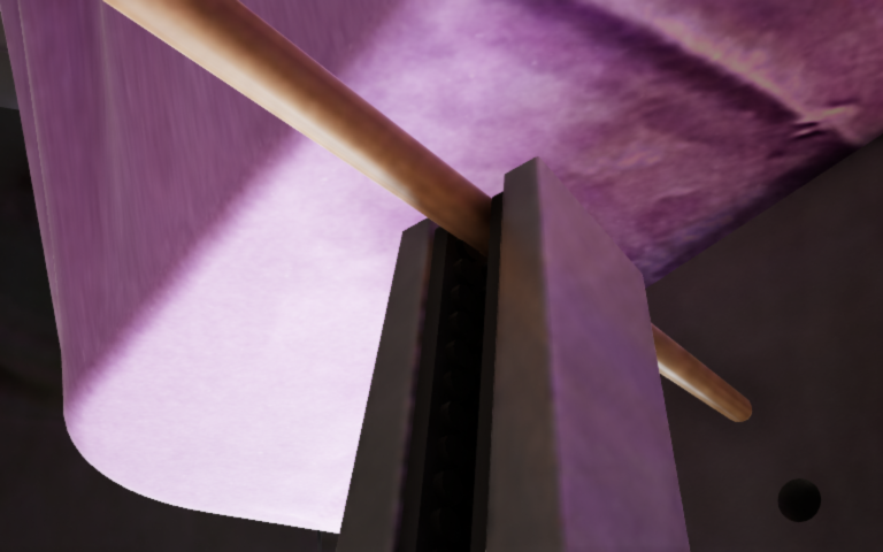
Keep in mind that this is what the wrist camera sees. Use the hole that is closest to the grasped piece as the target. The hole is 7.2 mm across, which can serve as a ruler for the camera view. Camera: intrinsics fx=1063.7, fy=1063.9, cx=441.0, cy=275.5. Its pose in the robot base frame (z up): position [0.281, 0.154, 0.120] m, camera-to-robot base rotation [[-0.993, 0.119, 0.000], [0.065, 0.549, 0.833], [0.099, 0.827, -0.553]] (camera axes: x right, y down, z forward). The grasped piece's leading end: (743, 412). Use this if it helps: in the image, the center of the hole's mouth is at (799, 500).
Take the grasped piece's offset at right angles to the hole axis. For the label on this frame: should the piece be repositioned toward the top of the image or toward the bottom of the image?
Bottom
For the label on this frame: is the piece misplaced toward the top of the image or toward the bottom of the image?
Top
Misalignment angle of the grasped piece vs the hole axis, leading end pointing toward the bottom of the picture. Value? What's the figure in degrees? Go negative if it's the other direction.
0
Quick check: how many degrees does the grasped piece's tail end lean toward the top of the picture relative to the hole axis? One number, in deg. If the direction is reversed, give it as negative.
0
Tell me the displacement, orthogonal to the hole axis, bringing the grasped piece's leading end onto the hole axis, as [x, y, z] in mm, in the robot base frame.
[1.6, 1.1, 8.3]
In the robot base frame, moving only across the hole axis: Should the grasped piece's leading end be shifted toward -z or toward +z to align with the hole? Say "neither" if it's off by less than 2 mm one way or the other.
+z
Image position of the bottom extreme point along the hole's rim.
(802, 522)
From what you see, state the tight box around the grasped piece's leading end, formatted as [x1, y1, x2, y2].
[731, 400, 755, 424]
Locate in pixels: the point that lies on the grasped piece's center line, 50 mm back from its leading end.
(572, 288)
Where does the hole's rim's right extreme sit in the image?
(820, 496)
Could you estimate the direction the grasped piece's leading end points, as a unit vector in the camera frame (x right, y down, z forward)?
[0.61, 0.39, 0.69]
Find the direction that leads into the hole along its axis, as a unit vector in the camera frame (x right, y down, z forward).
[0.61, 0.39, 0.69]
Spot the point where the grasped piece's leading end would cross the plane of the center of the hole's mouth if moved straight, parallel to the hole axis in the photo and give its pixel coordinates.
(796, 450)
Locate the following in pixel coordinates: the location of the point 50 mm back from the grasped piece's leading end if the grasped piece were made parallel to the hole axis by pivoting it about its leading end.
(572, 290)
